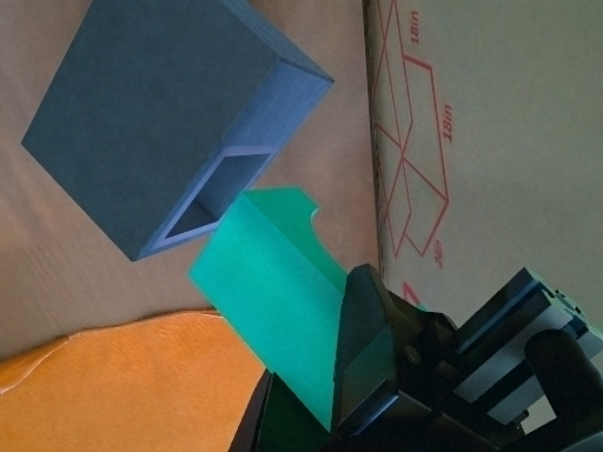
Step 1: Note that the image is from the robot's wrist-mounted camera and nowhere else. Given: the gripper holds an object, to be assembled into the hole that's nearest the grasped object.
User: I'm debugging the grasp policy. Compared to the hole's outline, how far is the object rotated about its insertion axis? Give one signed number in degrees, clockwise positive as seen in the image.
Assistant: -4°
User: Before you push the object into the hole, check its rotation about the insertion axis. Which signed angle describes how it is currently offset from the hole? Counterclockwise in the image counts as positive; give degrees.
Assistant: +4°
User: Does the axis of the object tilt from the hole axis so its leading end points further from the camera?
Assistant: Yes
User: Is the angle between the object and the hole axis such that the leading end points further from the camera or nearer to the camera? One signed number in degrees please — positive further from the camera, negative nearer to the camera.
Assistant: +10
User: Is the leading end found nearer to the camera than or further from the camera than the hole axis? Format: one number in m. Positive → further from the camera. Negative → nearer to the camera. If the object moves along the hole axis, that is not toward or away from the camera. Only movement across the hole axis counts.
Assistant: -0.025
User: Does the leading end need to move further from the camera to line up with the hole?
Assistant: Yes
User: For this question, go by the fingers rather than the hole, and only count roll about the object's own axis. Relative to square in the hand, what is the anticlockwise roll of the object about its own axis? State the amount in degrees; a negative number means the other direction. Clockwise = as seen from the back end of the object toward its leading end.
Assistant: +2
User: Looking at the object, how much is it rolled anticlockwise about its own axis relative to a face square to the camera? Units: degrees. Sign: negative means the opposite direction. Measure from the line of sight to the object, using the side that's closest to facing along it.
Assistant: +31
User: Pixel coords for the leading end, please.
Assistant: (244, 227)
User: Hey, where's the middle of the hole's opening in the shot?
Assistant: (221, 193)
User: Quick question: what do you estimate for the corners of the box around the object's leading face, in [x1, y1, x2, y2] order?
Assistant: [185, 185, 297, 274]
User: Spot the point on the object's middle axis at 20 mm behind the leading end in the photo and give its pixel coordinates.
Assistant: (290, 276)
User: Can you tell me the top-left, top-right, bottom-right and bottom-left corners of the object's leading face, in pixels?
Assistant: (239, 190), (297, 185), (248, 256), (185, 274)
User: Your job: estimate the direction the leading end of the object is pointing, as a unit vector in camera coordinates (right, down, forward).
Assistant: [-0.68, -0.67, 0.30]
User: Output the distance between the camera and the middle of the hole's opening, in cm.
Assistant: 15.9 cm
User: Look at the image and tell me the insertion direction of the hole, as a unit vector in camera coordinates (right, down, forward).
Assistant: [-0.71, -0.69, 0.13]
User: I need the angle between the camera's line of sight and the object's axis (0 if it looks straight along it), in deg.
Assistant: 68°
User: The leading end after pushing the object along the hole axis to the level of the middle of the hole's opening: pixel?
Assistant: (197, 180)
